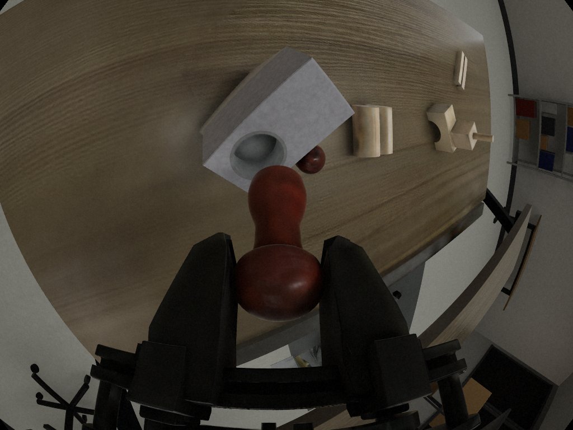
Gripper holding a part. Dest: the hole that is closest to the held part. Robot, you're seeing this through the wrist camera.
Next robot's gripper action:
Swing the part's rear end 12.5° right and 6.2° away from the camera, pivoting on its leading end. Shift the part 3.1 mm left and 2.8 mm towards the camera. Then guide it straight in.
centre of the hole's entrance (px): (258, 157)
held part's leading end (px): (277, 187)
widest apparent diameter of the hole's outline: 52 px
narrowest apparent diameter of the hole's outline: 43 px
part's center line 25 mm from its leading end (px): (277, 229)
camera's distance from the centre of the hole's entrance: 12.1 cm
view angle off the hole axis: 33.7°
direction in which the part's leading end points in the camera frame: [-0.03, -0.69, 0.72]
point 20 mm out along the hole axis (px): (267, 181)
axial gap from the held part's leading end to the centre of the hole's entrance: 22.8 mm
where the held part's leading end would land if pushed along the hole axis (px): (266, 159)
